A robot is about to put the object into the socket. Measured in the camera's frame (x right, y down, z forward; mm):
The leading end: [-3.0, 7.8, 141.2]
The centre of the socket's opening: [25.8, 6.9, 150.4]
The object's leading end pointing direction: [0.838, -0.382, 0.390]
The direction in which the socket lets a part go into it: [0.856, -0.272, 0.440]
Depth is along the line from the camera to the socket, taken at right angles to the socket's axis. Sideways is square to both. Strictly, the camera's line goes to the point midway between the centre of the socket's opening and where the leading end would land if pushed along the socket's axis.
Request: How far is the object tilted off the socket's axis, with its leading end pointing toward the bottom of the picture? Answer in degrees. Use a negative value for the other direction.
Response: -6.1

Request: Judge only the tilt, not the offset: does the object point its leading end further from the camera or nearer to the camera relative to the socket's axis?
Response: nearer

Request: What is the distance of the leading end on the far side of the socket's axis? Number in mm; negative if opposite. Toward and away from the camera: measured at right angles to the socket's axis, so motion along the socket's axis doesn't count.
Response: +3.3

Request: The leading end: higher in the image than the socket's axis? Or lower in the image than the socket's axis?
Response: higher
